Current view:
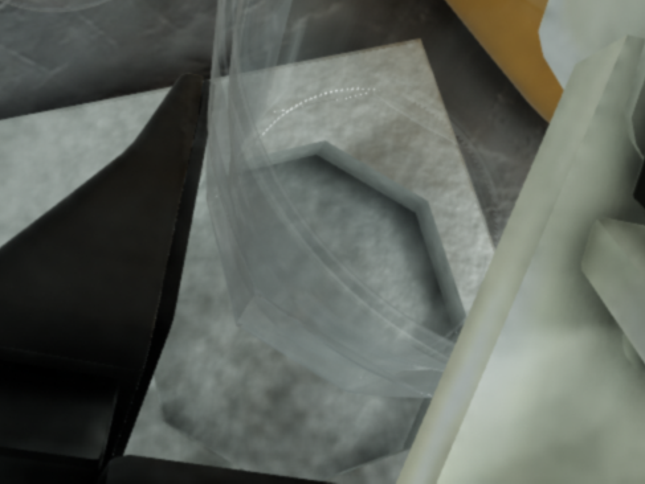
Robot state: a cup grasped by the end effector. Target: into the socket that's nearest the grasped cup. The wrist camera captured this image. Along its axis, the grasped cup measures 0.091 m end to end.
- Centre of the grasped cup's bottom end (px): (357, 228)
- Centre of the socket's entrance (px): (307, 301)
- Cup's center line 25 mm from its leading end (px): (393, 192)
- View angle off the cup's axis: 22°

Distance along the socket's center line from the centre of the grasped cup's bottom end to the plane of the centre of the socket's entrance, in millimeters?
Can't tell exactly when looking along the axis: about 0 to 15 mm. A side view would settle it.
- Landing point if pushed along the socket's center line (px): (346, 240)

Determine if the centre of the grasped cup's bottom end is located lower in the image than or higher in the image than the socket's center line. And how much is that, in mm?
13.1 mm higher

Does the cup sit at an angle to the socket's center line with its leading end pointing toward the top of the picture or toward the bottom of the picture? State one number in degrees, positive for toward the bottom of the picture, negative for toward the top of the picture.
+1

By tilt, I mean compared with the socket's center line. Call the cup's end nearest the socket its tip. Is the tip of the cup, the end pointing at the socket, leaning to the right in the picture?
No

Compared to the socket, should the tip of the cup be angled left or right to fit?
Right.
